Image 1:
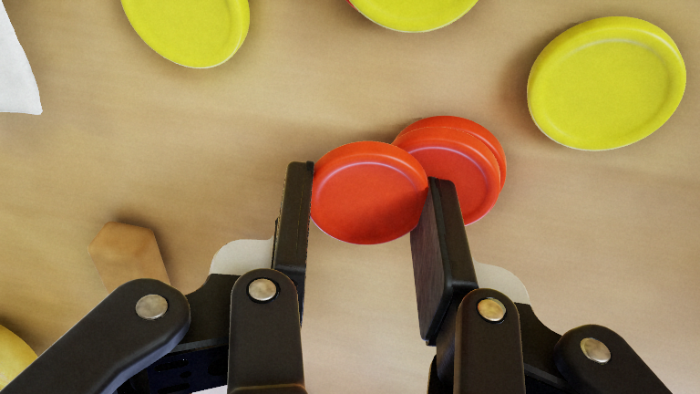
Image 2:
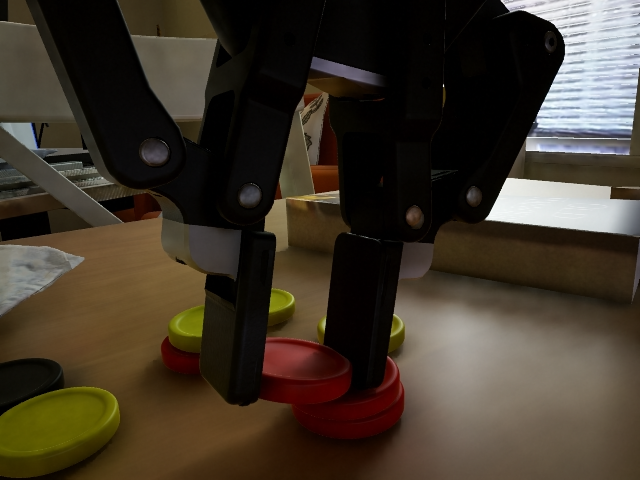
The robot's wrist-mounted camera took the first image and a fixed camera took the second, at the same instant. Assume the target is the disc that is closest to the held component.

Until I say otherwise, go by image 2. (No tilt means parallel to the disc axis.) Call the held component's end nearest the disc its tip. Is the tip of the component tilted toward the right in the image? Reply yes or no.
no
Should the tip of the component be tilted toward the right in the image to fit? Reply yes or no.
yes
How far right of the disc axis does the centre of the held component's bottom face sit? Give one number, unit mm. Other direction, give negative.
-14.3
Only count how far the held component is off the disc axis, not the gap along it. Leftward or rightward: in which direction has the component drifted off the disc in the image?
Leftward
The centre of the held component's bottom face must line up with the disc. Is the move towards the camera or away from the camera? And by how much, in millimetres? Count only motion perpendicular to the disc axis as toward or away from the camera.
away, 10.5 mm
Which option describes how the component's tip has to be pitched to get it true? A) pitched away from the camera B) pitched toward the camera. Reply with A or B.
A
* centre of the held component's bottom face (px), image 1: (366, 189)
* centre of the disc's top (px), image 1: (436, 187)
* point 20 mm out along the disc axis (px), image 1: (427, 243)
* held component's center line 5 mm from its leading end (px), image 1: (367, 201)
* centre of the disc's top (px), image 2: (341, 369)
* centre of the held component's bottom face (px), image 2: (287, 377)
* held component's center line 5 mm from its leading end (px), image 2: (289, 358)
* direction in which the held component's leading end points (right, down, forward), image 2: [-0.12, 0.99, 0.09]
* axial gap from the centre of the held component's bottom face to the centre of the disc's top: 4.2 mm
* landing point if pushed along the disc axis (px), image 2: (288, 392)
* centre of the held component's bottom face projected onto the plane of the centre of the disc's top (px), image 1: (370, 178)
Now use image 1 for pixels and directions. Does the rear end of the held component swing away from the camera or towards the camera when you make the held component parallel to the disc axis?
away
